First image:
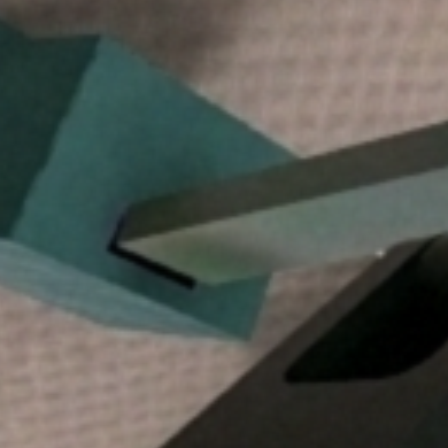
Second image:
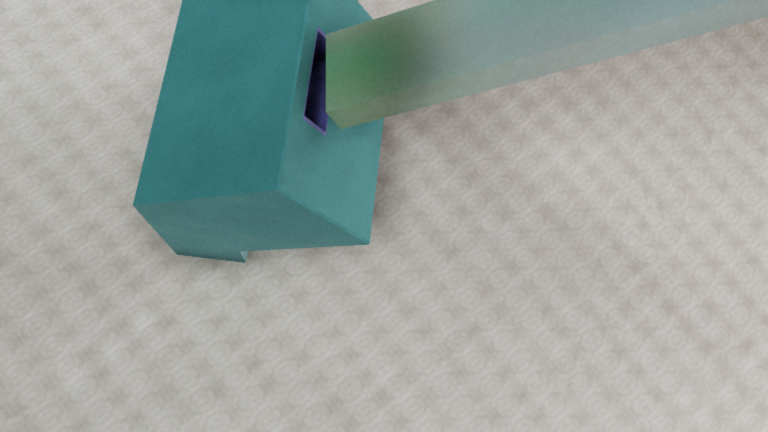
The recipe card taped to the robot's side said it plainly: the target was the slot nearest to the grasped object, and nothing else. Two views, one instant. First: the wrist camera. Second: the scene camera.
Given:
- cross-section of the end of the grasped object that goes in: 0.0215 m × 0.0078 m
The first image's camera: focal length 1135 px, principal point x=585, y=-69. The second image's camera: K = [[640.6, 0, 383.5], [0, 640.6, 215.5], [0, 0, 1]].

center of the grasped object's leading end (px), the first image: x=170, y=245
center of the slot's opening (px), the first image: x=159, y=249
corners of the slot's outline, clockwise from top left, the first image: x=125, y=206, x=208, y=247, x=192, y=290, x=106, y=251
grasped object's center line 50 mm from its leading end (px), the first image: x=351, y=204
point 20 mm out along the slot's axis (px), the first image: x=235, y=253
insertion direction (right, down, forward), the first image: [-0.87, 0.10, 0.49]
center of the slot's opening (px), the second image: x=321, y=81
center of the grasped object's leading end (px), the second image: x=332, y=81
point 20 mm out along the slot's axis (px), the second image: x=397, y=65
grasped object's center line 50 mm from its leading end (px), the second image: x=551, y=18
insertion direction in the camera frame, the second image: [-0.88, 0.07, 0.48]
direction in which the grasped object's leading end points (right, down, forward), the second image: [-0.93, 0.19, 0.32]
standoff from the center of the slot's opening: 2.5 mm
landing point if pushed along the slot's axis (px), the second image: x=323, y=83
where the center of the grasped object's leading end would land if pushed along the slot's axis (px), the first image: x=161, y=244
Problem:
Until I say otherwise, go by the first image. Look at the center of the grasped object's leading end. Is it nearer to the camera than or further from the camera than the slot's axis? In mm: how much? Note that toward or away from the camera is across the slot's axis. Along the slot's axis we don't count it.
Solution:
further, 0.3 mm
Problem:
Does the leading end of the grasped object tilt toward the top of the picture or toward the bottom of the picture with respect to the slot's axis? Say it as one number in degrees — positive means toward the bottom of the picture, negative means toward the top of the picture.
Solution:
9.0
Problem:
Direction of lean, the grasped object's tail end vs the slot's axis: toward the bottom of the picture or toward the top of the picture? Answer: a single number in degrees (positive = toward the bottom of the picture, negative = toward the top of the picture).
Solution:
-9.0
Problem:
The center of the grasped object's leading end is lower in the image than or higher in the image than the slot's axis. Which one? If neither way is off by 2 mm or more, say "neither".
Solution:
neither
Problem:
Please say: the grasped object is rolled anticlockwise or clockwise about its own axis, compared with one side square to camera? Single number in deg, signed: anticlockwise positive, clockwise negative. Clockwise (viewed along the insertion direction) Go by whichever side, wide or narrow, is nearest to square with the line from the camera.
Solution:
-31.4
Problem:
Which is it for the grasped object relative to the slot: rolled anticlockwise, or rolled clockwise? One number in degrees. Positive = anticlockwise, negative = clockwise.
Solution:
-1.3
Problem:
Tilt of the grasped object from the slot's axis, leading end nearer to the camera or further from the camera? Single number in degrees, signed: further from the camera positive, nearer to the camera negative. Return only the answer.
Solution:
7.8
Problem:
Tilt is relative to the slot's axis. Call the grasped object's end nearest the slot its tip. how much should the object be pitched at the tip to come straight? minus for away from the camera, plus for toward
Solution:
+7.8°
